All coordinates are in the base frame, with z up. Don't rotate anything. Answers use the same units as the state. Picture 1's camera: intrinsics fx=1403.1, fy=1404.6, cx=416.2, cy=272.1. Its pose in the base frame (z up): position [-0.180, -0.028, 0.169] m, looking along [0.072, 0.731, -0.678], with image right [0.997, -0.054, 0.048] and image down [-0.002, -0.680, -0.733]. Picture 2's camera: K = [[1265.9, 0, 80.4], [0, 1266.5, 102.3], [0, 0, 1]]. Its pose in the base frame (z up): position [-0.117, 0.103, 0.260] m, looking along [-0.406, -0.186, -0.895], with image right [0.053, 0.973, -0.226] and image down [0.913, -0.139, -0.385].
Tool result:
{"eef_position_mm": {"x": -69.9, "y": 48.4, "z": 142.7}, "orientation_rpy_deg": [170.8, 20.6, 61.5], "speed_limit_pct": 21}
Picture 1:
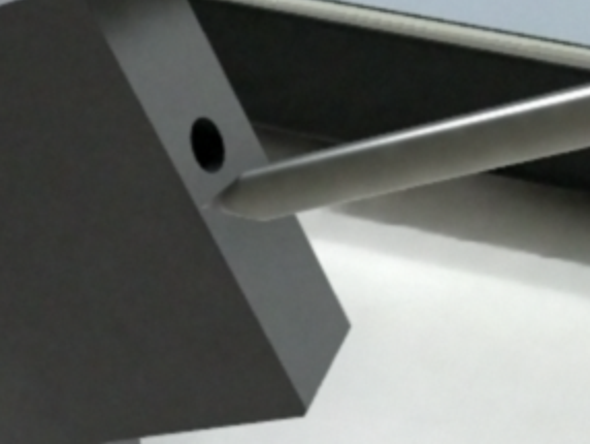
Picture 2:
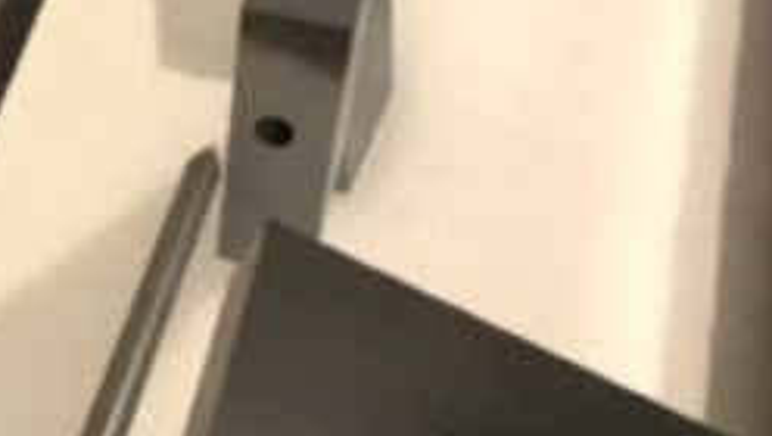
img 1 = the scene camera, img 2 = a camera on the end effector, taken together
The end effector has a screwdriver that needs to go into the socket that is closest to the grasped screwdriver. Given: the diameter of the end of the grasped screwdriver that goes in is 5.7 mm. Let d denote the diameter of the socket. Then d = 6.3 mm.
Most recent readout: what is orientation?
[170.8, 20.6, 61.5]

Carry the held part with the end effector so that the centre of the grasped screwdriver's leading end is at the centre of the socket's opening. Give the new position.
{"x": -69.8, "y": 57.9, "z": 143.5}

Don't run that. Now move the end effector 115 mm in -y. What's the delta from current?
{"x": 0.0, "y": -115.0, "z": 0.0}
